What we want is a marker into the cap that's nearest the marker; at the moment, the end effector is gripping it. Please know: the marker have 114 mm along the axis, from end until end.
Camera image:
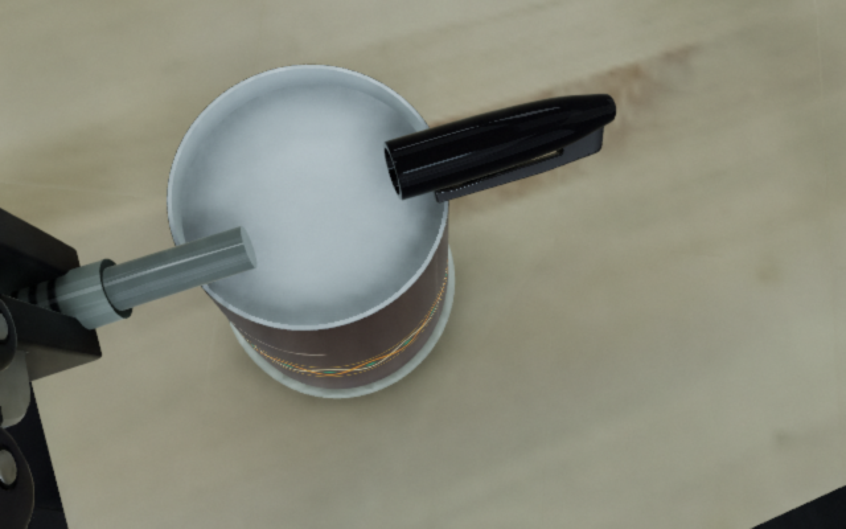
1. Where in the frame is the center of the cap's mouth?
(392, 171)
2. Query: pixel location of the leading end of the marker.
(249, 246)
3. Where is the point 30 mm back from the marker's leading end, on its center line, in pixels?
(100, 293)
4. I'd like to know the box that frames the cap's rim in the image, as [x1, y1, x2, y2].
[384, 147, 399, 195]
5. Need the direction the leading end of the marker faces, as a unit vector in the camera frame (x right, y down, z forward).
[0.95, -0.31, 0.08]
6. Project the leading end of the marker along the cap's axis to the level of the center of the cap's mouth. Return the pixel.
(402, 200)
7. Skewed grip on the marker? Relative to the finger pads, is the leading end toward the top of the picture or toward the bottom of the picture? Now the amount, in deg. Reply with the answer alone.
0°
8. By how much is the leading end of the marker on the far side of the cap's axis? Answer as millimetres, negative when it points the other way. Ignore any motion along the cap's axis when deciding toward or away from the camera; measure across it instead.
-2.7
